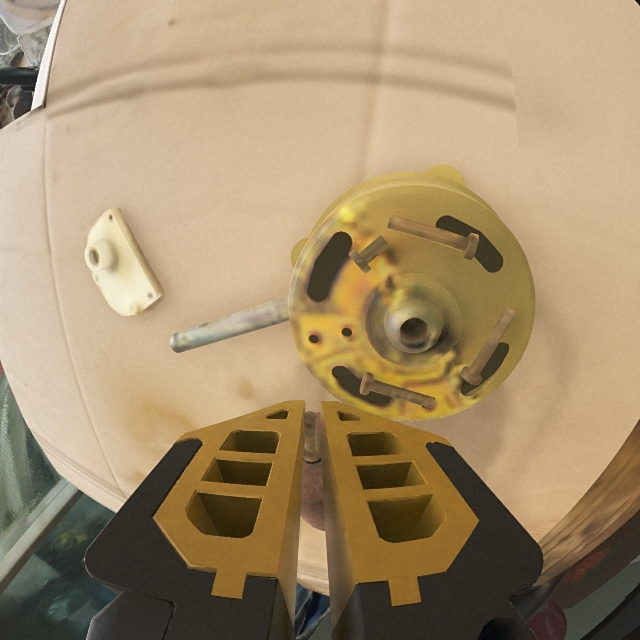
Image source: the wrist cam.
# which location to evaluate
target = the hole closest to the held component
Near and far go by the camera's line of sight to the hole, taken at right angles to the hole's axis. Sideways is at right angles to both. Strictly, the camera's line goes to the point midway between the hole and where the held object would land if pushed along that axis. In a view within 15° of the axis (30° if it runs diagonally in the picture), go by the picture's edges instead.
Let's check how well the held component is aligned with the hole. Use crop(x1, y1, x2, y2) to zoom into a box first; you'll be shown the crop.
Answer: crop(240, 400, 350, 510)
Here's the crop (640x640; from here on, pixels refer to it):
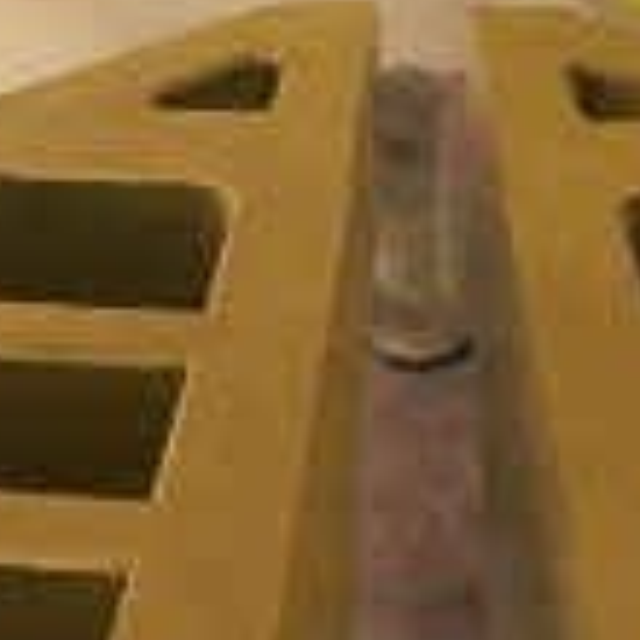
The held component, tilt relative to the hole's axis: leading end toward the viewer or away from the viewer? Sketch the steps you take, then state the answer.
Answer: Leading end at x=417, y=310
20 mm back along its center line: x=407, y=135
If it were straight, that would be at x=307, y=115
The difference has a component of 55.6 px toward the viewer
At about 15.5 px/mm, that's 55.6 / 15.5 = 3.6 mm
Its tail end leans asin(3.6 / 20) = 10° that way, so its leading end points away from the viewer
So: Away
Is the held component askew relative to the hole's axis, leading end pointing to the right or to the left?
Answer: Left
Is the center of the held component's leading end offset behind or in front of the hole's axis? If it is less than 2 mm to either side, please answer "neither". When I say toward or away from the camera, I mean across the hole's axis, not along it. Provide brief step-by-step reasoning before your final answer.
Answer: Leading end at x=417, y=310, hole at x=429, y=312
Gap along the axis ≈ 4.8 mm
Pushed straight in, it lands at x=440, y=349
Its miss has a component of 37.0 px toward the viewer
Scale that way ≈ 13.78 px/mm
Offset = 37.0 / 13.78 = 2.7 mm
So: In front
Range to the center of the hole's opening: 11.8 cm
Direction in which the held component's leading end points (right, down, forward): [0.00, 0.75, 0.66]
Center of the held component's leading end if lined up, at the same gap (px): x=407, y=273
